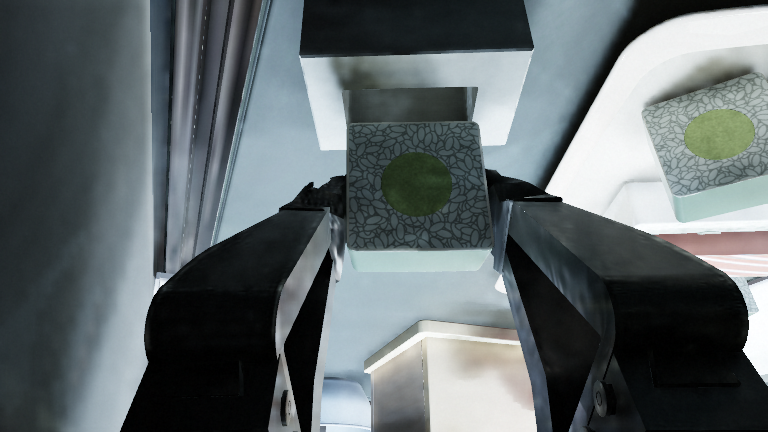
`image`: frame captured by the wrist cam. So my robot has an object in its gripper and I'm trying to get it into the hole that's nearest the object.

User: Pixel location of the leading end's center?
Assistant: (411, 138)
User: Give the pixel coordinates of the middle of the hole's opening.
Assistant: (409, 114)
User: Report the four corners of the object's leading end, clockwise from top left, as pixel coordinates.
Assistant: (346, 121), (479, 119), (468, 153), (351, 155)
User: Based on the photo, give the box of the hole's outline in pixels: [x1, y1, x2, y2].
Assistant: [341, 85, 478, 139]
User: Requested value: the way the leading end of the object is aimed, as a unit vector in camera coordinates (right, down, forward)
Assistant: [-0.01, -0.94, 0.34]
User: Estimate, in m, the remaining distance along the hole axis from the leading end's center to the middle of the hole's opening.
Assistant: 0.0076 m
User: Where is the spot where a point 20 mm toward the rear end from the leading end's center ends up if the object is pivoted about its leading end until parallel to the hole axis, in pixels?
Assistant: (414, 197)
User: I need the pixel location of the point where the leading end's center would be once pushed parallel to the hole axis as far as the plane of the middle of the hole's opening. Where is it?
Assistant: (410, 118)
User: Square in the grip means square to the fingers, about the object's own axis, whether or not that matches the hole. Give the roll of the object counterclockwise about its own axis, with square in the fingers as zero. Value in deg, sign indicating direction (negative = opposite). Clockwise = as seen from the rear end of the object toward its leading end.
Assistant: 0
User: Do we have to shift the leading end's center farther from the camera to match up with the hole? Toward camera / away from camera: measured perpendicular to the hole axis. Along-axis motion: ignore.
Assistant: no
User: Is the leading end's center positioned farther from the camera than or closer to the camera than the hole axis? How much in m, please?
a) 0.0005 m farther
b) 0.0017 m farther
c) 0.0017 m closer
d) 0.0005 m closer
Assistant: b
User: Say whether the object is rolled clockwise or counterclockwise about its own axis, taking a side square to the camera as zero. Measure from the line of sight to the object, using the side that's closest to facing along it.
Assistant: clockwise
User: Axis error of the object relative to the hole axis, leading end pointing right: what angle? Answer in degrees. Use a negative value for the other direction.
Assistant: +1
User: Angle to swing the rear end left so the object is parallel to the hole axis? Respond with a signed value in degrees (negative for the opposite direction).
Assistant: -1
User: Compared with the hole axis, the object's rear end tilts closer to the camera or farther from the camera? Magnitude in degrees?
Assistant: 9 deg farther
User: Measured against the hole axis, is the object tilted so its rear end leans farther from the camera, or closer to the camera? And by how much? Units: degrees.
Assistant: 9 deg farther
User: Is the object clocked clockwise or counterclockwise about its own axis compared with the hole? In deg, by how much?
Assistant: 1 deg clockwise
